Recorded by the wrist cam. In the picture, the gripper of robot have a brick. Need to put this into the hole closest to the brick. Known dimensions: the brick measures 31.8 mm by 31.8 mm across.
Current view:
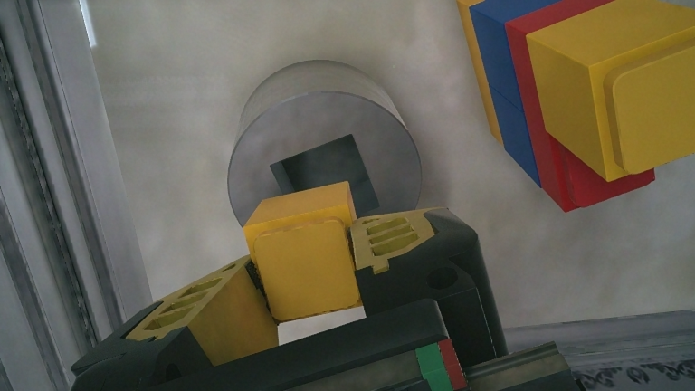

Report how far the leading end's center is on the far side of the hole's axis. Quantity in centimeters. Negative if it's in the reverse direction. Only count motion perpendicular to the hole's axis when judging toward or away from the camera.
+1.15
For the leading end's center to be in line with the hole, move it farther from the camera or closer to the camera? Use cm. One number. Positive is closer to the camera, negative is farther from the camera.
+1.15
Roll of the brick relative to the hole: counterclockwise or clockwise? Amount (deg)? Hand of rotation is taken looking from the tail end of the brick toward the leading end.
8 degrees clockwise
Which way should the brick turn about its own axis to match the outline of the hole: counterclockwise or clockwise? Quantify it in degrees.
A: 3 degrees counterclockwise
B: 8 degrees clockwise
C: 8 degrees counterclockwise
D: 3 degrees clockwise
C
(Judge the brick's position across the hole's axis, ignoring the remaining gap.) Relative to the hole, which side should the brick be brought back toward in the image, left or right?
Right
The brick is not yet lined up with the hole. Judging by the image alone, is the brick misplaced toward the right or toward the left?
Toward the left
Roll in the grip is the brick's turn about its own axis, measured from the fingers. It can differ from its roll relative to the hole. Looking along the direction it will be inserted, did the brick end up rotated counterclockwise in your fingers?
No
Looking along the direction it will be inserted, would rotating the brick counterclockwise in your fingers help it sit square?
Yes
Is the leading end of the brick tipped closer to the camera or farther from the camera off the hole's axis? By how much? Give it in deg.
15 degrees farther
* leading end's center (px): (315,232)
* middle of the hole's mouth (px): (326,186)
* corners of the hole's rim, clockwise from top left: (268,165), (351,133), (380,206), (302,235)
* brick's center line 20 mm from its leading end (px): (311,248)
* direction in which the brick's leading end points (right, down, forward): [0.00, -0.20, 0.98]
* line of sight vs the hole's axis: 26 degrees
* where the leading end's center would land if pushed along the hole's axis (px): (313,215)
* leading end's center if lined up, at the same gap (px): (328,202)
